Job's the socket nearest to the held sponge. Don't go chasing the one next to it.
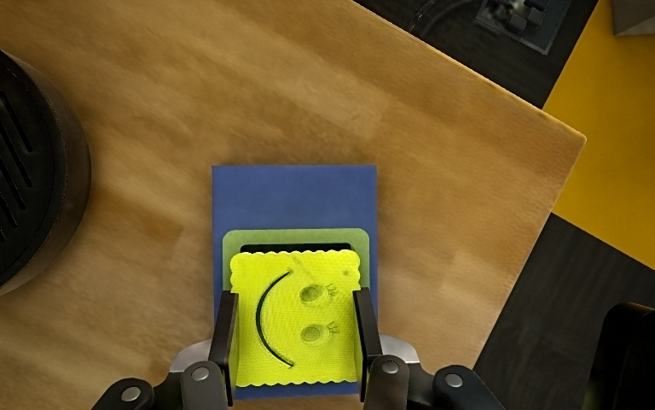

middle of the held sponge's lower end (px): (296, 309)
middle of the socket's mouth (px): (297, 302)
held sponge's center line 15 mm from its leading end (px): (296, 315)
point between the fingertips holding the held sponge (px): (296, 305)
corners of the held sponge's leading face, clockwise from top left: (236, 251), (353, 248), (357, 366), (238, 372)
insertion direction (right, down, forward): [-0.09, -0.01, 1.00]
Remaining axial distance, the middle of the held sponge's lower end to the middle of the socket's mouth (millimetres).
Can't tell exactly from nearly end-on: roughly 0 to 10 mm. A look from the side would settle it.
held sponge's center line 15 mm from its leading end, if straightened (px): (298, 318)
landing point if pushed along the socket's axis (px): (296, 307)
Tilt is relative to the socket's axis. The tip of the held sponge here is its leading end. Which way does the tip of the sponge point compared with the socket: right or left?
Right
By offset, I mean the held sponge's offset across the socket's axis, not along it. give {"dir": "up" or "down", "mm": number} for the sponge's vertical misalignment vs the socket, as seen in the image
{"dir": "down", "mm": 2.2}
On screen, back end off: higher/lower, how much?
Higher, 5°
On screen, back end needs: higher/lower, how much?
Lower, 5°
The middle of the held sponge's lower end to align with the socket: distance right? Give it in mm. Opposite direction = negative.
0.4
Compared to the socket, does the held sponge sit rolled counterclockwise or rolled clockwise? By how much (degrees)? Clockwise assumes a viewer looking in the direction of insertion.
counterclockwise, 1°
